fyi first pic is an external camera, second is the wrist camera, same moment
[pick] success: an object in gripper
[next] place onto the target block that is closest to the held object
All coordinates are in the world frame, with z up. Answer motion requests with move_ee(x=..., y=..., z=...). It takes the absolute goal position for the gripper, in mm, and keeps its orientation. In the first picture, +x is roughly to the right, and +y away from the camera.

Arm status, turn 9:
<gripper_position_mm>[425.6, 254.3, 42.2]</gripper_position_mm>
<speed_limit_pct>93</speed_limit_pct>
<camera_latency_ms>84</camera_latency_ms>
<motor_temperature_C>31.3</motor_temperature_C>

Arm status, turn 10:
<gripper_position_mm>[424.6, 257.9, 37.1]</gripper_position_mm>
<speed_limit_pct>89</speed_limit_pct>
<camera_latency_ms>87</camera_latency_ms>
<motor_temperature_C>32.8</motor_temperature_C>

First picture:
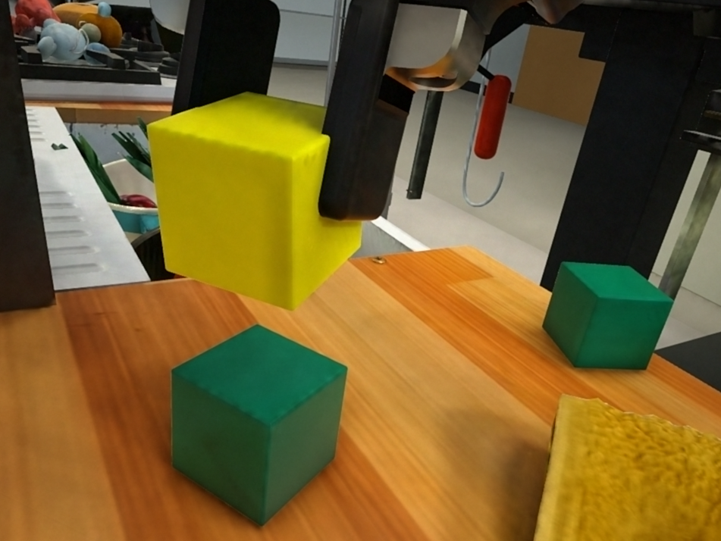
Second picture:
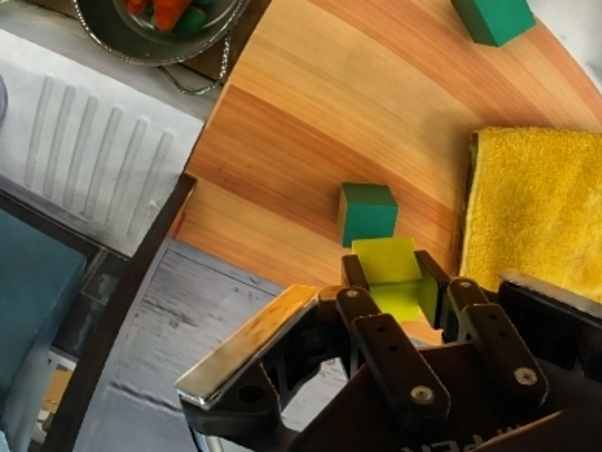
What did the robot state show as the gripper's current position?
[424.6, 257.9, 37.1]
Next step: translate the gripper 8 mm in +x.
move_ee(x=432.6, y=257.9, z=37.1)
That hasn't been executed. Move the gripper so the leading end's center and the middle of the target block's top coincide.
move_ee(x=425.0, y=259.7, z=8.8)
